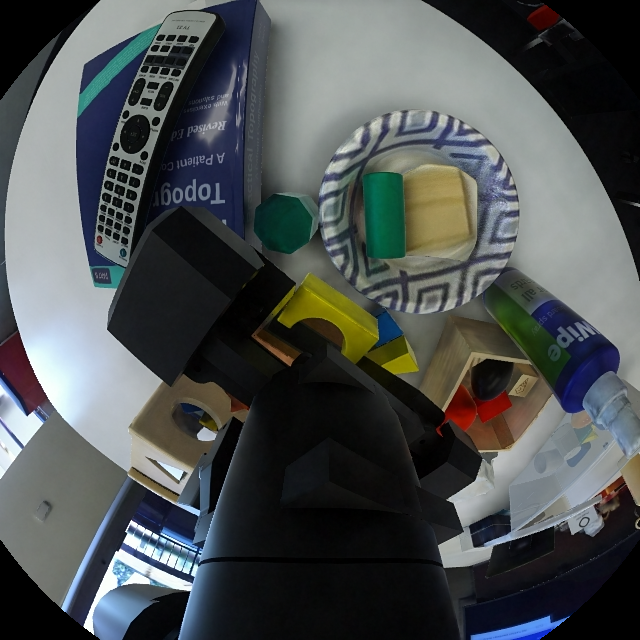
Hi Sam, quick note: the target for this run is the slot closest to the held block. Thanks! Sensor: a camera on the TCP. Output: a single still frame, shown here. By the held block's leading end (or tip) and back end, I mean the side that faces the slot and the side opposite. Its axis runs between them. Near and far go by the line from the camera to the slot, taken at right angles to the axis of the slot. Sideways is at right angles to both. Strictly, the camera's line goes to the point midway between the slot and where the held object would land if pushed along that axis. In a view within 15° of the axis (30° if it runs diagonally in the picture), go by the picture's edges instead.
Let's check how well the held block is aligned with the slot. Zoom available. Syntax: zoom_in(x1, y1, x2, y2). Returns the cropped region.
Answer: zoom_in(230, 270, 360, 400)
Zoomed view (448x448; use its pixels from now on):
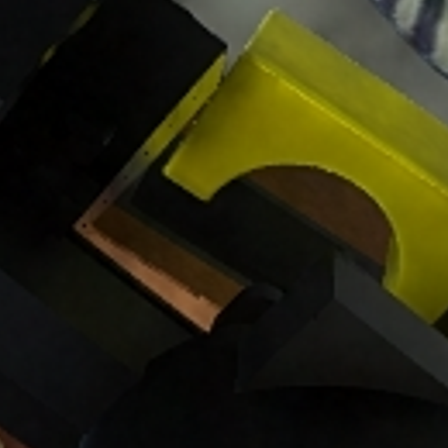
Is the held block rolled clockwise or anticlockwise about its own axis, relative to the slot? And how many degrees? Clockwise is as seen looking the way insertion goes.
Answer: Clockwise, 2.6 deg
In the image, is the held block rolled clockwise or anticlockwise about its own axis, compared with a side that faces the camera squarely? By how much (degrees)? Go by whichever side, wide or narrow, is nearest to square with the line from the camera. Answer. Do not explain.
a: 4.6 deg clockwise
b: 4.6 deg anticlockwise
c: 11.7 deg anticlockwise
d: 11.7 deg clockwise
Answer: c
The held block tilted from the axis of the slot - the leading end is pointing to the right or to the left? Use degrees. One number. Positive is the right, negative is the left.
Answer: +1.3
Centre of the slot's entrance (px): (272, 245)
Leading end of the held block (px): (304, 223)
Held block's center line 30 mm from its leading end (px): (390, 117)
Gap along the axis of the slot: 10 mm
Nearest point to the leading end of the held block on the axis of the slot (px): (299, 213)
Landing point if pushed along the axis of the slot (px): (277, 255)
